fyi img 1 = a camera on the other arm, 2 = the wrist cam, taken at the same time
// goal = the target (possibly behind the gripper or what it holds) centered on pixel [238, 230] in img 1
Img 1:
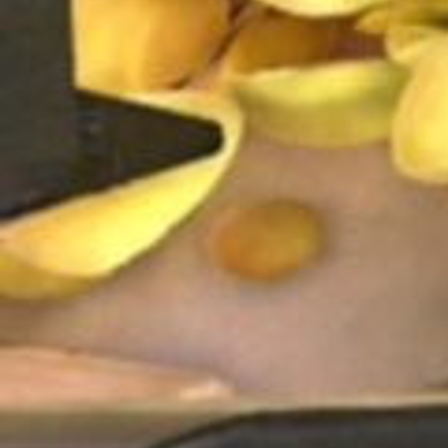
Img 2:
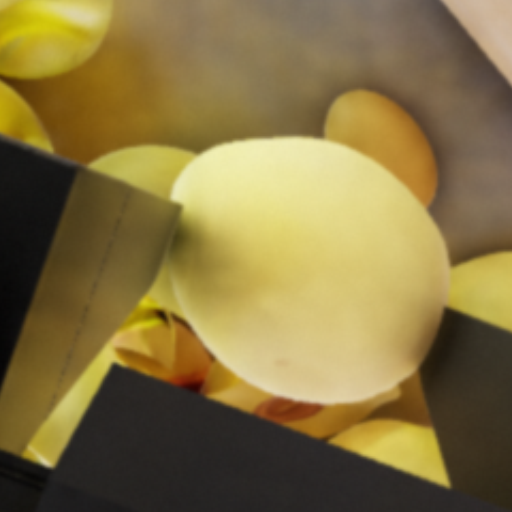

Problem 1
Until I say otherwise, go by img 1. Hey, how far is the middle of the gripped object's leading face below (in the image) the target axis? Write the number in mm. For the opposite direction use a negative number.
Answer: -8.9
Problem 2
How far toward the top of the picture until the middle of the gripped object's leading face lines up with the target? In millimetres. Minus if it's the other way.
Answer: -8.9
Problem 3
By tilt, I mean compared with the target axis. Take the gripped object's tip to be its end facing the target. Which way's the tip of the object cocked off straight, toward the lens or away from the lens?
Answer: Toward
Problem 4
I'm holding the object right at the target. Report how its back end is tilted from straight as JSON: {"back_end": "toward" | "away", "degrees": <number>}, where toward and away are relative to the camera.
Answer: {"back_end": "away", "degrees": 14}
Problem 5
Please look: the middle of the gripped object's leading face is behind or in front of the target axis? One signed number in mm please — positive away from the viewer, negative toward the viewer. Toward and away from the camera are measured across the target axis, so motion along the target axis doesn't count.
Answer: -1.0
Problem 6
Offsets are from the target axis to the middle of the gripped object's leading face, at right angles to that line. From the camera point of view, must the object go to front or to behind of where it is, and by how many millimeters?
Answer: To behind, 1.0 mm
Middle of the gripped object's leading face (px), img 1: (154, 180)
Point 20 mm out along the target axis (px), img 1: (177, 217)
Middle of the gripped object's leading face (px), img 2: (307, 256)
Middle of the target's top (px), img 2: (370, 174)
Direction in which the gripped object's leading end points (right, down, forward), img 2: [0.15, -0.54, 0.83]
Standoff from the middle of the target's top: 35.2 mm
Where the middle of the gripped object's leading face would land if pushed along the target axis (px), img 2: (343, 185)
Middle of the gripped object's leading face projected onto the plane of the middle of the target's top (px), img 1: (260, 206)
